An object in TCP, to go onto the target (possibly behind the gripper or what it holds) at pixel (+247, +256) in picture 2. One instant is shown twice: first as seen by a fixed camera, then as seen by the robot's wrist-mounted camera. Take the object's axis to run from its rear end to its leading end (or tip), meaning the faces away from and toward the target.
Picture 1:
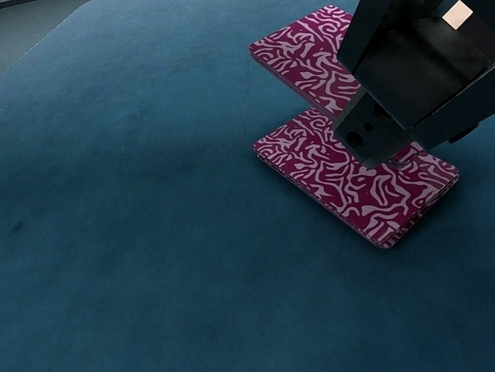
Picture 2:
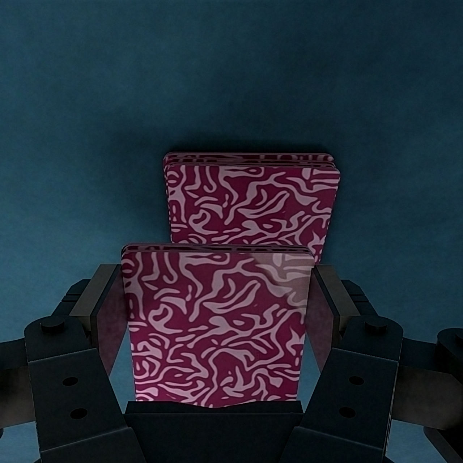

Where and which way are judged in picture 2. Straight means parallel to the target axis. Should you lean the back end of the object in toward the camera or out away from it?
away
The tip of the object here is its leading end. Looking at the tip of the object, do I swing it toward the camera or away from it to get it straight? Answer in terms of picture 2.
Toward
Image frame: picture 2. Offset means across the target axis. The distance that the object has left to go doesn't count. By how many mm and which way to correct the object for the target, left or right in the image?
12.1 mm right
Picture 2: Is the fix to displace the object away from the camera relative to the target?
No
